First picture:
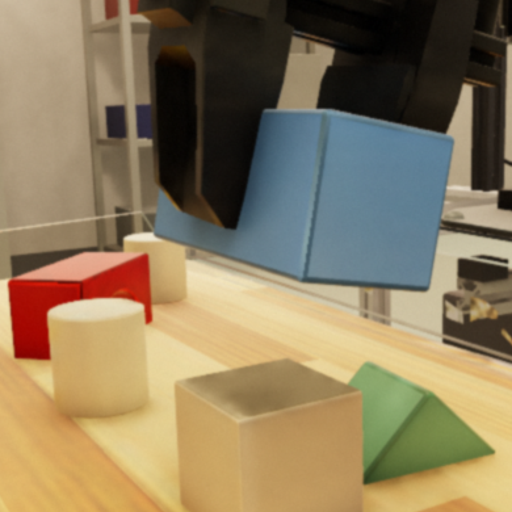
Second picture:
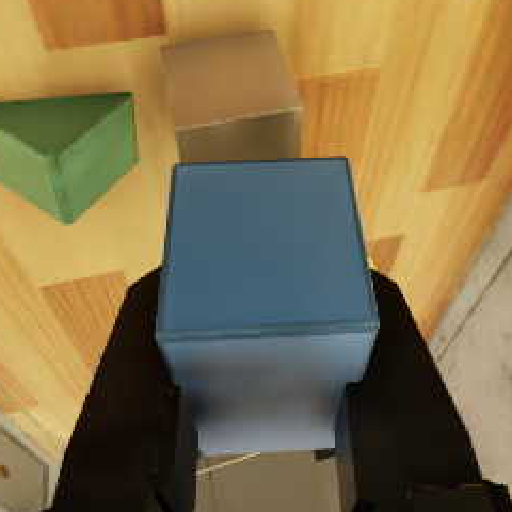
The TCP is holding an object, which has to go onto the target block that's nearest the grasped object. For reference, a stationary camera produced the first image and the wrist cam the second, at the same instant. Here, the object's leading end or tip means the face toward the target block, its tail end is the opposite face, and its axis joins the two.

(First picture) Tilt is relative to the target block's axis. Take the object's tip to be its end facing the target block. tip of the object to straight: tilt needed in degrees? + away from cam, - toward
+5°

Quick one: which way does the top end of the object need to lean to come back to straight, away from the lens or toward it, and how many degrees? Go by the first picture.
Toward the lens, 5°

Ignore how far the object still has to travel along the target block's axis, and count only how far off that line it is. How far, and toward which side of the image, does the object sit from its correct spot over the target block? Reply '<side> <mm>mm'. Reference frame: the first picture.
right 3.2mm

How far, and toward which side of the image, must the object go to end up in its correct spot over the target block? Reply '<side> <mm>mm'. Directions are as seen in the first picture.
left 3.2mm

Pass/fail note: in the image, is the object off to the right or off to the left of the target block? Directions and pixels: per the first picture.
Off to the right

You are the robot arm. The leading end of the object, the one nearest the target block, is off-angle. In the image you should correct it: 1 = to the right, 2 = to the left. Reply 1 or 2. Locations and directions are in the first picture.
1

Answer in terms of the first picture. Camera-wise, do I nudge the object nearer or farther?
farther

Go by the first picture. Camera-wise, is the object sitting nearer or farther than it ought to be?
nearer

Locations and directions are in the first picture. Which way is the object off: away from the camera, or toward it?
toward
